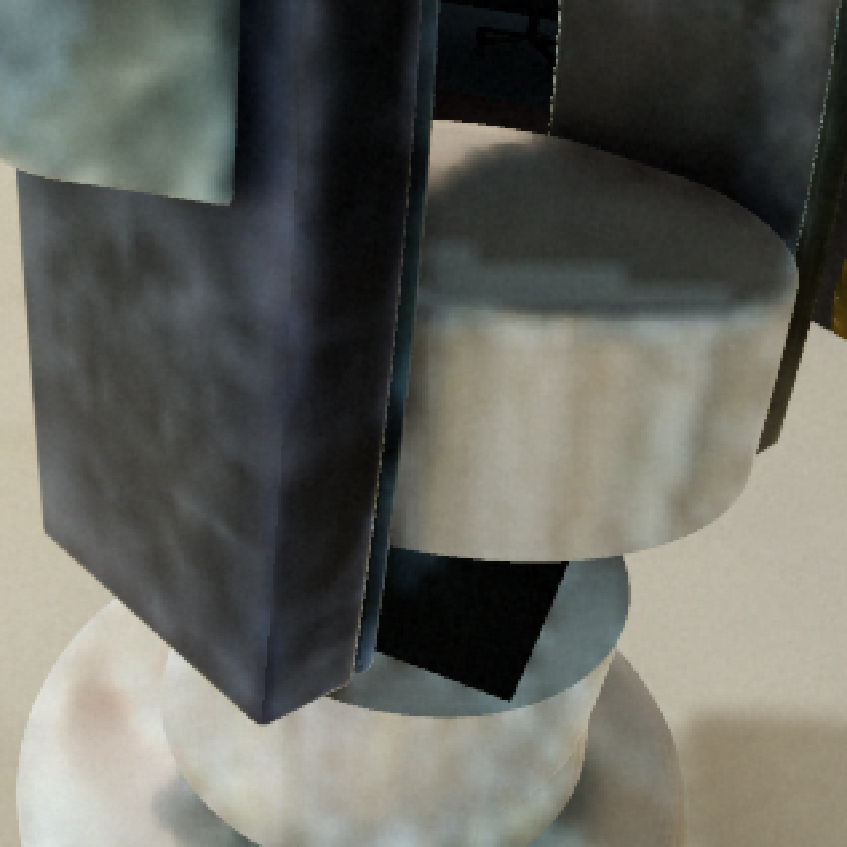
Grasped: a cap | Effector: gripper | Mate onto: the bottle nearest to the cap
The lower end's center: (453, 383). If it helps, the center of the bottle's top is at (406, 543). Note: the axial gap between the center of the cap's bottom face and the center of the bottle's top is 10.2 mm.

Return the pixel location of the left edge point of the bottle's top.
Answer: (180, 501)
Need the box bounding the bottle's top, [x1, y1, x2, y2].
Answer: [174, 416, 629, 717]
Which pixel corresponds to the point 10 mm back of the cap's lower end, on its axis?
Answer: (469, 235)
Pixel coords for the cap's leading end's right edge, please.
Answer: (748, 433)
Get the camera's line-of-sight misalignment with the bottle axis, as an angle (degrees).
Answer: 52°
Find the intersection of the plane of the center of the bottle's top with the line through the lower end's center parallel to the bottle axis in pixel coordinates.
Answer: (431, 510)
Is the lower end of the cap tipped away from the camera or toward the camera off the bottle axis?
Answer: toward
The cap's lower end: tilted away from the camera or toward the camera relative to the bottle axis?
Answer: toward
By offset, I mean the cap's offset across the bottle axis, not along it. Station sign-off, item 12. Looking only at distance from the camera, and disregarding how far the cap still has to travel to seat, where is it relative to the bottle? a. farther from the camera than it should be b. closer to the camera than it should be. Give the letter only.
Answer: a
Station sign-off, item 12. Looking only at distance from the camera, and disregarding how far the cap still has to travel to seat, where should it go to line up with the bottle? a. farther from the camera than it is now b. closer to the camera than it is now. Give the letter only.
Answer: b
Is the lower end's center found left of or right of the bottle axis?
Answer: right
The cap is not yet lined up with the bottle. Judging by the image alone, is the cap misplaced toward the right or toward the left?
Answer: Toward the right
